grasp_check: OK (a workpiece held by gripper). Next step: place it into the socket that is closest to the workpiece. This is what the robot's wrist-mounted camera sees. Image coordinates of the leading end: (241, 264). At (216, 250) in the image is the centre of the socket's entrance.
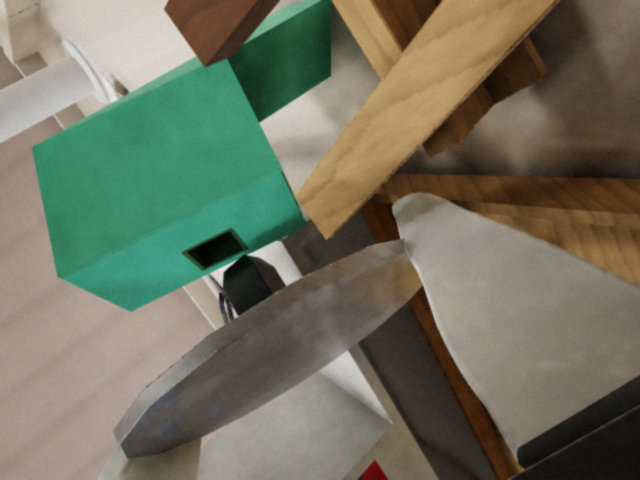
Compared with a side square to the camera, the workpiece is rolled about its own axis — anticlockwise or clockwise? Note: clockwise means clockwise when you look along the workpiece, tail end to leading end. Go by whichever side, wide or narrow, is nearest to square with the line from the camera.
Anticlockwise
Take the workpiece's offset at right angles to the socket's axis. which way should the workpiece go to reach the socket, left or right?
left
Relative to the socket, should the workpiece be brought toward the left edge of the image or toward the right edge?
It should be brought toward the left edge.
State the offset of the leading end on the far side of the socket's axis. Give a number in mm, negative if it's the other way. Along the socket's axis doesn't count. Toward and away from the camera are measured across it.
5.0
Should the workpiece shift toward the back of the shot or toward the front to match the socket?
Toward the front
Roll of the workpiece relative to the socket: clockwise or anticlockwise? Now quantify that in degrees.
Anticlockwise, 19 deg
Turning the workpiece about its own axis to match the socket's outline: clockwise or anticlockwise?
Clockwise
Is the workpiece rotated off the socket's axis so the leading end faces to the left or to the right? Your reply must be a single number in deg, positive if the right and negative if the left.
-8
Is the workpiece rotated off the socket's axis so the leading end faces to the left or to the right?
Left
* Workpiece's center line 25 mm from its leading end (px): (294, 353)
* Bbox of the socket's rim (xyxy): [186, 231, 244, 268]
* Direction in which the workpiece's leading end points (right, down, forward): [-0.53, -0.77, 0.35]
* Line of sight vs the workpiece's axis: 67 deg
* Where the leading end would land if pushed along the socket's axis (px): (236, 253)
